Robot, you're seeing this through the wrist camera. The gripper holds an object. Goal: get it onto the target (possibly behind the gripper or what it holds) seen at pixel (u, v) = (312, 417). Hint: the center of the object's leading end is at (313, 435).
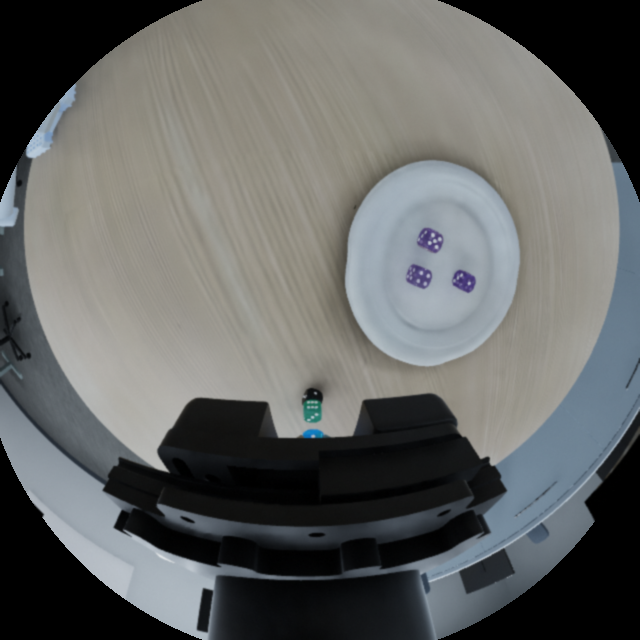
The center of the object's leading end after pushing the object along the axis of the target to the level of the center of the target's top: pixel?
(312, 414)
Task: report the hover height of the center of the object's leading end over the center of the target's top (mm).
21.3 mm
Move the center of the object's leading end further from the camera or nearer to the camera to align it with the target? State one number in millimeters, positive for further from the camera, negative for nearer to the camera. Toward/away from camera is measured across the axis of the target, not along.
3.4
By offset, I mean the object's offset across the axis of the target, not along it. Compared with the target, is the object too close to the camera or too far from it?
Too close
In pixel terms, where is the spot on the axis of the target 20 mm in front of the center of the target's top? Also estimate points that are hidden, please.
(313, 436)
